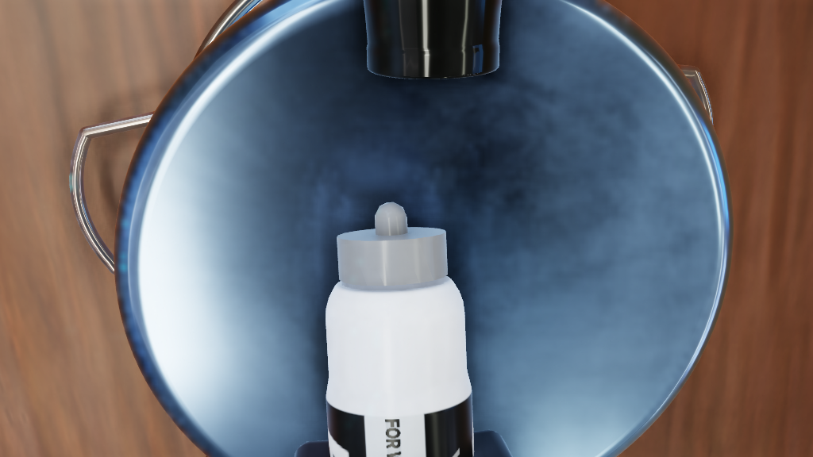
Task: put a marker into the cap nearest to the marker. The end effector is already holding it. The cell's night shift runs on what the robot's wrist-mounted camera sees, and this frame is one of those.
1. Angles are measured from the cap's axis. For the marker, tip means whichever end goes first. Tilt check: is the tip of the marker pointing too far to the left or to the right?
left

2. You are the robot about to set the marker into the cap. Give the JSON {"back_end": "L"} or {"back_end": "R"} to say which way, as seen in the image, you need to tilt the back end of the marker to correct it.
{"back_end": "L"}

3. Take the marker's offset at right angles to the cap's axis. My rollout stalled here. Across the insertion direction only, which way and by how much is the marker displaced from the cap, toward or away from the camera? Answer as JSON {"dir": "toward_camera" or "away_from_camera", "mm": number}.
{"dir": "toward_camera", "mm": 6.7}

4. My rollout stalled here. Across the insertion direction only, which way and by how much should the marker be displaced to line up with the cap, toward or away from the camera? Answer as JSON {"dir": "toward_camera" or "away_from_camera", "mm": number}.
{"dir": "away_from_camera", "mm": 6.7}

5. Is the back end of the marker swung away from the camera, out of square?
No

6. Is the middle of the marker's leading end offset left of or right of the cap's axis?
left

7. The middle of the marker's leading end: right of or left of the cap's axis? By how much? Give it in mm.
left, 5.3 mm

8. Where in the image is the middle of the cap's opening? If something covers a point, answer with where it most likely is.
(432, 68)

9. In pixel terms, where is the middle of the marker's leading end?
(389, 202)

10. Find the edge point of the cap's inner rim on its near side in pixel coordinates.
(434, 78)

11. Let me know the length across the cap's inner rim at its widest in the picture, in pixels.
119 px

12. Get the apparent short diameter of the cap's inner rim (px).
20 px

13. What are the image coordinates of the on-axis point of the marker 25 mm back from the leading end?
(399, 408)

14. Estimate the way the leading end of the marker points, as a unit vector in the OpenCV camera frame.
[-0.05, -0.99, -0.11]

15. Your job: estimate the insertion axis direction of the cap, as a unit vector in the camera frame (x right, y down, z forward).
[-0.02, -0.93, -0.36]

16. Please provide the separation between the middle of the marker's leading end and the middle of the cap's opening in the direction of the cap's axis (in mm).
14.4 mm

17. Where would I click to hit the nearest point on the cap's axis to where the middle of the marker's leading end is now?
(433, 184)

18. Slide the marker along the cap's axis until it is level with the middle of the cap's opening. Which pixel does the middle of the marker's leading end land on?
(386, 79)
